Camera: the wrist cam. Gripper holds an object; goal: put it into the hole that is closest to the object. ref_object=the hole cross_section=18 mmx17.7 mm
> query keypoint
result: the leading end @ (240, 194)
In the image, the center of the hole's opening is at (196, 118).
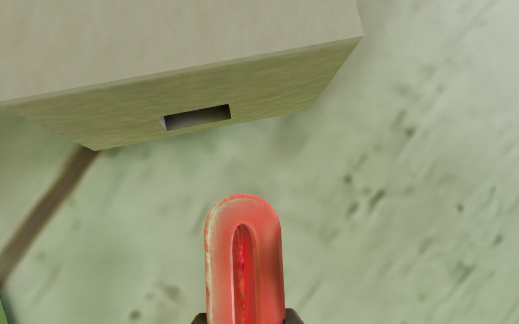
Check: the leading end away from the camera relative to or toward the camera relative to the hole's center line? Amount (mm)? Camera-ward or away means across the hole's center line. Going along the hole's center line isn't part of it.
Toward, 6.0 mm
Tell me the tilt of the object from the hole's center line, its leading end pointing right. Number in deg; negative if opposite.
9.0
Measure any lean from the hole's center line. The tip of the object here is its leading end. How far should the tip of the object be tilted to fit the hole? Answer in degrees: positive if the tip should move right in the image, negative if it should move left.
-9.0°
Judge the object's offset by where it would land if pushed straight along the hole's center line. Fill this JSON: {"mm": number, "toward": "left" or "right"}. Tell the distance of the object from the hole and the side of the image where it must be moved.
{"mm": 6.9, "toward": "left"}
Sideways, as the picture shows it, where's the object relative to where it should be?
Too far right
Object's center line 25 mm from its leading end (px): (245, 302)
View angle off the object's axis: 88.2 degrees
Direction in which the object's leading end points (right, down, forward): [-0.05, -0.99, 0.12]
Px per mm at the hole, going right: 3.9
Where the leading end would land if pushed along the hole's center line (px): (223, 107)
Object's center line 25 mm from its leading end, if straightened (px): (262, 300)
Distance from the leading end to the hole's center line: 9.1 mm
